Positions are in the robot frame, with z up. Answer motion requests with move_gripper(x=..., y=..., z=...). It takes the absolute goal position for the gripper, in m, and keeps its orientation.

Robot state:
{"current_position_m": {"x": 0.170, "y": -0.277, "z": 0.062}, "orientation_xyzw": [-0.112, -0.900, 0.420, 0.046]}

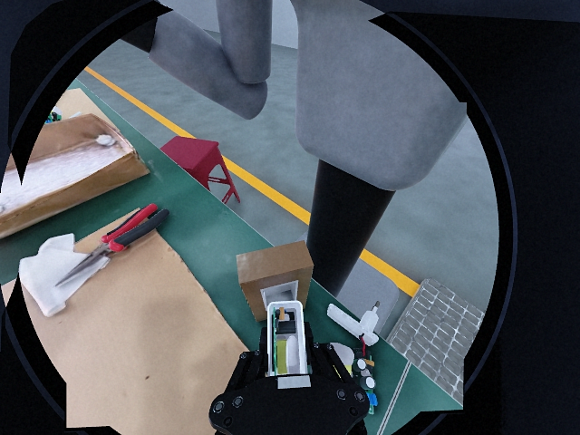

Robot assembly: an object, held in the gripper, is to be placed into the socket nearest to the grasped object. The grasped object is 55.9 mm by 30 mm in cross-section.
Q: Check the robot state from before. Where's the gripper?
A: {"x": 0.170, "y": -0.277, "z": 0.062}

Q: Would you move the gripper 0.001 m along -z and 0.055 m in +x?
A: move_gripper(x=0.225, y=-0.277, z=0.061)

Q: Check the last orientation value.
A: [-0.112, -0.900, 0.420, 0.046]
